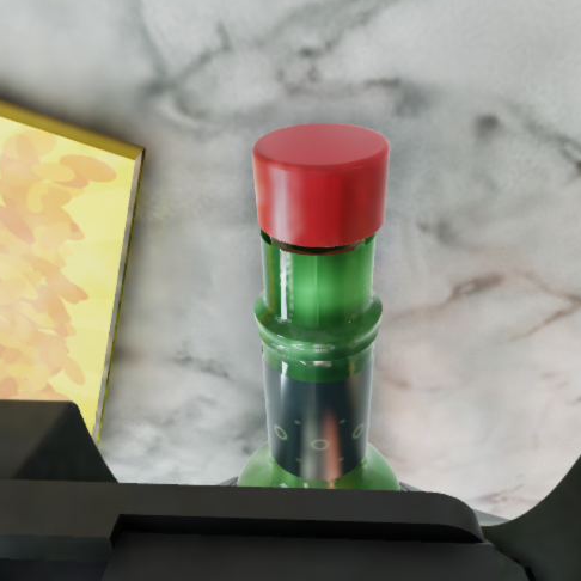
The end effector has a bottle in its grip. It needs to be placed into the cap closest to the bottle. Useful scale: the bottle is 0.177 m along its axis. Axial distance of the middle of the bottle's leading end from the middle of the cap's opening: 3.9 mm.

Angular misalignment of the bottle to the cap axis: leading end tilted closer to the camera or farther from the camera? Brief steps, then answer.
Leading end at (317, 229)
50 mm back along its center line: (318, 416)
If it were straight, that would be at (320, 405)
The difference has a component of 11.4 px closer to the camera
At about 3.1 px/mm, that's 11.4 / 3.1 = 3.7 mm
Its back end leans asin(3.7 / 50) = 4° that way, so its leading end points farther from the camera
Answer: farther
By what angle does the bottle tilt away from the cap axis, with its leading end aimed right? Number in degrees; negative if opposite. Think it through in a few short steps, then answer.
Leading end at (317, 229)
50 mm back along its center line: (318, 416)
If it were straight, that would be at (320, 405)
The difference has a component of 2.0 px left
At about 3.99 px/mm, that's 2.0 / 3.99 = 0.5 mm
Its back end leans asin(0.5 / 50) = 1° that way, so its leading end points right
Answer: +1
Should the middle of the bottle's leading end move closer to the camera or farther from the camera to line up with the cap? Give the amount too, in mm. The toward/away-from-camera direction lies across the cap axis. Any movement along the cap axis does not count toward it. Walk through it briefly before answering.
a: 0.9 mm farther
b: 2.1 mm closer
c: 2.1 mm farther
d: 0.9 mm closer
Leading end at (317, 229), cap at (320, 216)
Gap along the axis ≈ 3.9 mm
Pushed straight in, it lands at (317, 211)
Its miss has a component of 5.0 px farther from the camera
Scale that way ≈ 2.38 px/mm
Offset = 5.0 / 2.38 = 2.1 mm
Answer: b
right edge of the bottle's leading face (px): (375, 229)
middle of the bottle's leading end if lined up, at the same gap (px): (321, 234)
